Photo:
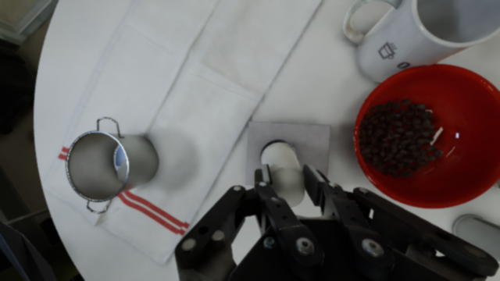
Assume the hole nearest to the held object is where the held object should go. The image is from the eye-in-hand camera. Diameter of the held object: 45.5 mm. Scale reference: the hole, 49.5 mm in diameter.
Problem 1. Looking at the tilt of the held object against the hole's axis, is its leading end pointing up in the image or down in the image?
Up
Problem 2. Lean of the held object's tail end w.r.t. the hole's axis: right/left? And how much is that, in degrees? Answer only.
5° right
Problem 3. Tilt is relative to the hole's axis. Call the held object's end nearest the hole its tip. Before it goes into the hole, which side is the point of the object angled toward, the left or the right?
It's angled toward the left.
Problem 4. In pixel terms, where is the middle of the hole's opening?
(278, 158)
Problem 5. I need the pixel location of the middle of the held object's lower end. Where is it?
(278, 158)
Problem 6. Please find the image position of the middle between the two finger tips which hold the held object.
(285, 172)
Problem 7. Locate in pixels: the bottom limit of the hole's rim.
(278, 176)
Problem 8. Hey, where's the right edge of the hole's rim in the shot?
(297, 158)
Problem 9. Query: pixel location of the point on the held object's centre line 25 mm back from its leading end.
(281, 169)
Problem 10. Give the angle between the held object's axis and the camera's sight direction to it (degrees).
29
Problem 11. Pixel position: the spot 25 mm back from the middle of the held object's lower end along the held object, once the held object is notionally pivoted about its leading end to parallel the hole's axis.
(279, 161)
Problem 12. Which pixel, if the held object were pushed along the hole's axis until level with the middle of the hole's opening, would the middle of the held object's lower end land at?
(278, 157)
